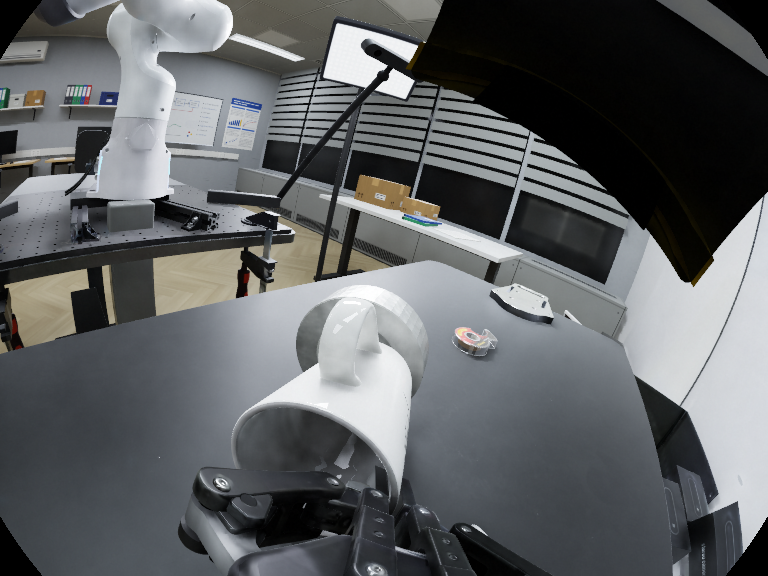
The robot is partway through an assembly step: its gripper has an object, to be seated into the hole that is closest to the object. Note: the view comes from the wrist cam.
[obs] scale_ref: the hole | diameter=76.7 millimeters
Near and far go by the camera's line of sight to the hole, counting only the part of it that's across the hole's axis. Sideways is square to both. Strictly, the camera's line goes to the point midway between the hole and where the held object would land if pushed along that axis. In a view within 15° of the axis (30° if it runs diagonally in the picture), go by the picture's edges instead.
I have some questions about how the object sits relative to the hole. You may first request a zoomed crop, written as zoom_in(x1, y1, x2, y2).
zoom_in(260, 290, 520, 550)
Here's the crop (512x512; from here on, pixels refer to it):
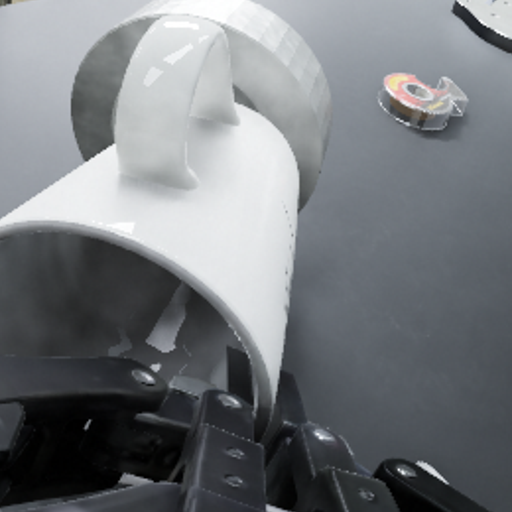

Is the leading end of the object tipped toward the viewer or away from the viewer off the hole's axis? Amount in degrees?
11° away

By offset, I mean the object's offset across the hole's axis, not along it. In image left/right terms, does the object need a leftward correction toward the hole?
Yes

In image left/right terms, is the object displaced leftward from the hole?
No
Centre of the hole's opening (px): x=187, y=141
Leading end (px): x=216, y=177
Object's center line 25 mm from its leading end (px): x=200, y=202
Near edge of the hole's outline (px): x=225, y=78
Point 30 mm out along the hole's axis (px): x=163, y=176
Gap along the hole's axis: 21 mm
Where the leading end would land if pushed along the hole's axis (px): x=230, y=152
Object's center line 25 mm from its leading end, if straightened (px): x=196, y=212
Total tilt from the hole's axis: 11°
